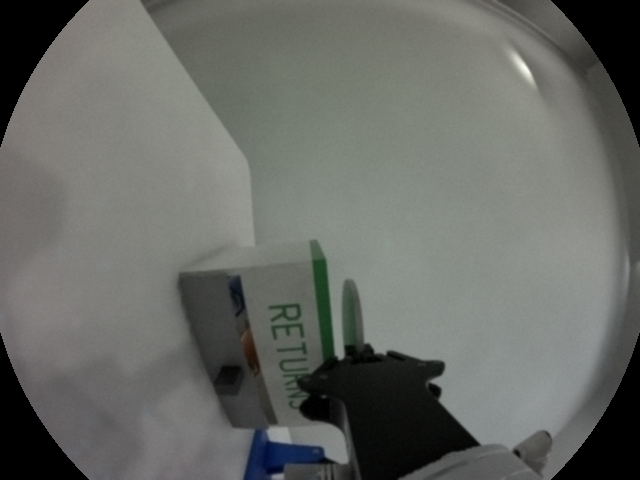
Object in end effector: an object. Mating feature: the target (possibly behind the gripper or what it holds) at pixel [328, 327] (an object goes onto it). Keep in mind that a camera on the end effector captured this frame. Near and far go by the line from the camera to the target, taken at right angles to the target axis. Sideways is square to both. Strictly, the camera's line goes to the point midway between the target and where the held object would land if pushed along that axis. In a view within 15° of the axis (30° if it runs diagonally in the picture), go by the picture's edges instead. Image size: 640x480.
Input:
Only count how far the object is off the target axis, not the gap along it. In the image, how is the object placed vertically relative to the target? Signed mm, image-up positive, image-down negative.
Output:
-6.7 mm

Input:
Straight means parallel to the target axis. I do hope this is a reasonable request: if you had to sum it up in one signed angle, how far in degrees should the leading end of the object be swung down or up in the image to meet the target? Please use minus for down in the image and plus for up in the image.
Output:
-4°
